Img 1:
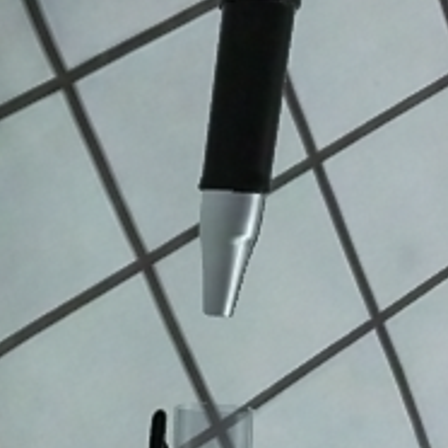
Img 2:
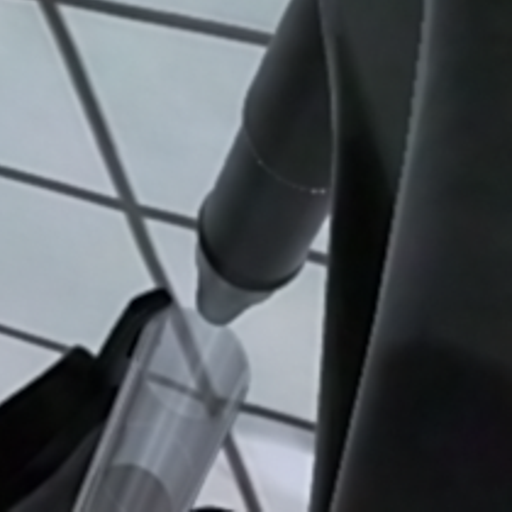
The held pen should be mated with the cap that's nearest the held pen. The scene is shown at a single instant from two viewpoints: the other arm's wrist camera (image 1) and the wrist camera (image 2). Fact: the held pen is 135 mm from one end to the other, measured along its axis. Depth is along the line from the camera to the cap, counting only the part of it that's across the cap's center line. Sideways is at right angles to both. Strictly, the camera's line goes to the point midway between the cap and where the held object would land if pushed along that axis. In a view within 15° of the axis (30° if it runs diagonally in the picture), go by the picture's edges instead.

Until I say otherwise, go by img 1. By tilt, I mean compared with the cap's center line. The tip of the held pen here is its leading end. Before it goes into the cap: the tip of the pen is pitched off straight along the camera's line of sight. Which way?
Away from the lens

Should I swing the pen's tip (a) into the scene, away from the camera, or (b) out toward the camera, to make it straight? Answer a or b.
b

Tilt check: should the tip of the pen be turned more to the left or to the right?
right

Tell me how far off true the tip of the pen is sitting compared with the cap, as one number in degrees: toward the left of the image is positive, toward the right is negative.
5°
